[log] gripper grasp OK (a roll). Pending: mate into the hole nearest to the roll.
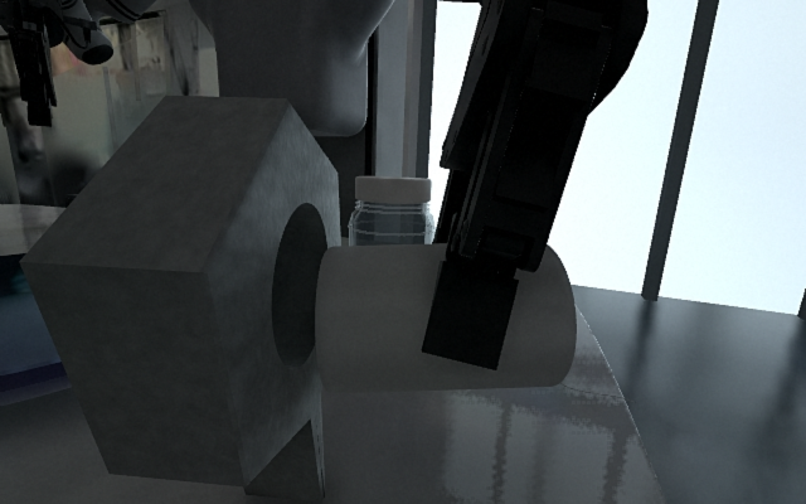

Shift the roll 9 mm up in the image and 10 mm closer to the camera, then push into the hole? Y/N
No. Tilt the roll's tail end 5° down in the image and 4° closer to the camera, pivoting on its leading end. Then make that move, and slide it straight in.
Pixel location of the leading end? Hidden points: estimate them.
[329, 317]
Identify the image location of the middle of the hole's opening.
[306, 284]
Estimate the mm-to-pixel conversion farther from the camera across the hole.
1.2
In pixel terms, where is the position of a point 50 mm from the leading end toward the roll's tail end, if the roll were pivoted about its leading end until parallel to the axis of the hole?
[507, 329]
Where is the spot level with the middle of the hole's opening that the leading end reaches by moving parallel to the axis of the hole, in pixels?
[314, 316]
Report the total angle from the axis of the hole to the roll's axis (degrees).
7°
